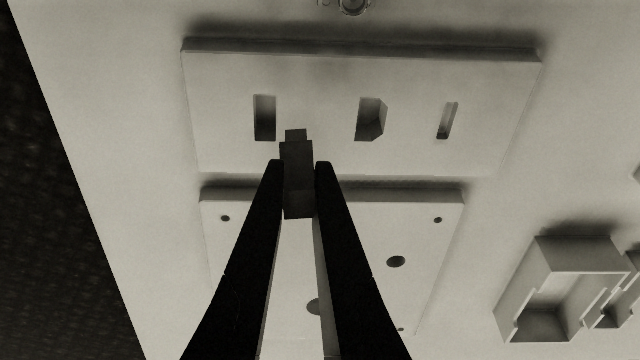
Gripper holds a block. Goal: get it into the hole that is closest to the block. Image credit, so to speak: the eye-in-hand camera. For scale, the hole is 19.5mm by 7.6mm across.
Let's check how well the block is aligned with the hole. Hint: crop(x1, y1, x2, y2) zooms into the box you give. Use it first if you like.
crop(160, 40, 370, 250)
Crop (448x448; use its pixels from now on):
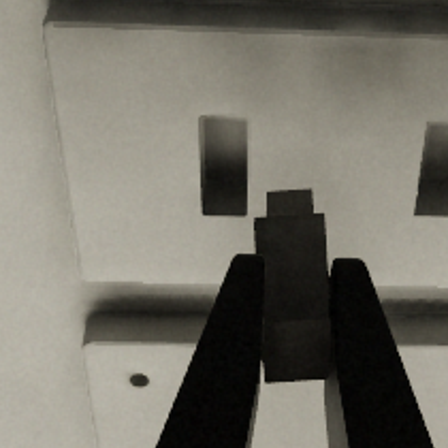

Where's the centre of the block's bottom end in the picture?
(294, 245)

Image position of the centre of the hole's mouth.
(223, 168)

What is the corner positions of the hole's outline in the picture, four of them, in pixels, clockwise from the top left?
(198, 115), (247, 117), (247, 216), (202, 215)

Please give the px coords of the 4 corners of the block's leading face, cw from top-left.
(266, 191), (312, 188), (319, 294), (277, 297)

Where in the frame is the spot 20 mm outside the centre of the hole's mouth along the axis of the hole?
(218, 247)

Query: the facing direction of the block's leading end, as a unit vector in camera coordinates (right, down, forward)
[-0.05, -0.57, 0.82]

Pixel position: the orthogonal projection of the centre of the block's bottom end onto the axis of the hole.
(218, 245)

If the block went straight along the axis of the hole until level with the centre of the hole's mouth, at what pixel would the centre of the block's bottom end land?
(292, 168)

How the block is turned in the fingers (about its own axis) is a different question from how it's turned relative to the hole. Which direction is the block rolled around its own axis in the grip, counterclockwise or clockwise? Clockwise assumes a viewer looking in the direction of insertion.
counterclockwise

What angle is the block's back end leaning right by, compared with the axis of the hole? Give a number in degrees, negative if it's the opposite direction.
0

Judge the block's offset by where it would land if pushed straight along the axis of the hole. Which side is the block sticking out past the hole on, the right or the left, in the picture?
right

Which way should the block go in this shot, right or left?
It should go left.

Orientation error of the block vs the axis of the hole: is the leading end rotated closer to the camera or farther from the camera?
farther

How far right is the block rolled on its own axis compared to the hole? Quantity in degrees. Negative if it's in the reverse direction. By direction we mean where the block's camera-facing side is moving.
-6

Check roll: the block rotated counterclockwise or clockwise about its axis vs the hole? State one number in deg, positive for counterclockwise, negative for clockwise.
+6

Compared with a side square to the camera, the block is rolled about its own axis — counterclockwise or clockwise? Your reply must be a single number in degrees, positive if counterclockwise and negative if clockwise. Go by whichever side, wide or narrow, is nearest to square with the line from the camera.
+3
